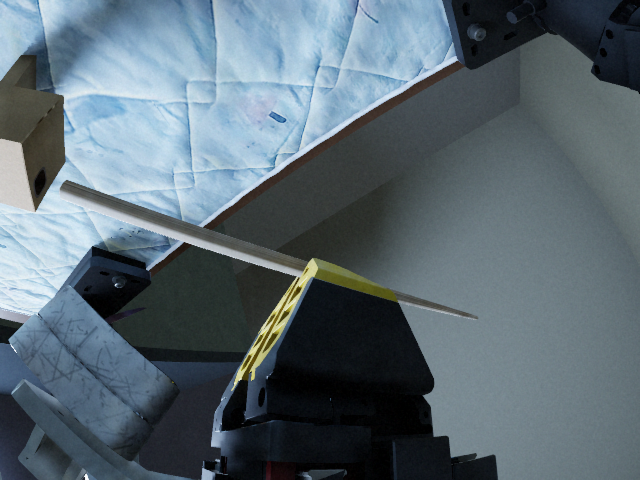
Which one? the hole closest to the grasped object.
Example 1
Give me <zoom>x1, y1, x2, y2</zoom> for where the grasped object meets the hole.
<zoom>0, 140, 120, 260</zoom>
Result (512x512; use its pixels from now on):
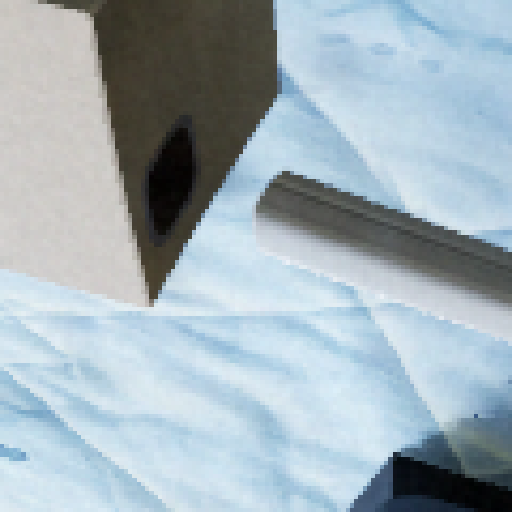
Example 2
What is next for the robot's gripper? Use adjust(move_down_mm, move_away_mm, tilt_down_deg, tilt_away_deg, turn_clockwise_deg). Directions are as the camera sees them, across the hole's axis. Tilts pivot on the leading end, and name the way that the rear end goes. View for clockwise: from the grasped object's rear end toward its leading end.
adjust(-0.3, 4.4, -5, 3, 0)
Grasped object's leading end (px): (267, 208)
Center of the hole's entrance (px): (171, 181)
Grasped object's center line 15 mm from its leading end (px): (389, 253)
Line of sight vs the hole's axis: 64°
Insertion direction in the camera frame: [-0.88, -0.22, -0.43]
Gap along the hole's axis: 14.3 mm
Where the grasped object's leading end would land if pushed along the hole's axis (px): (153, 179)
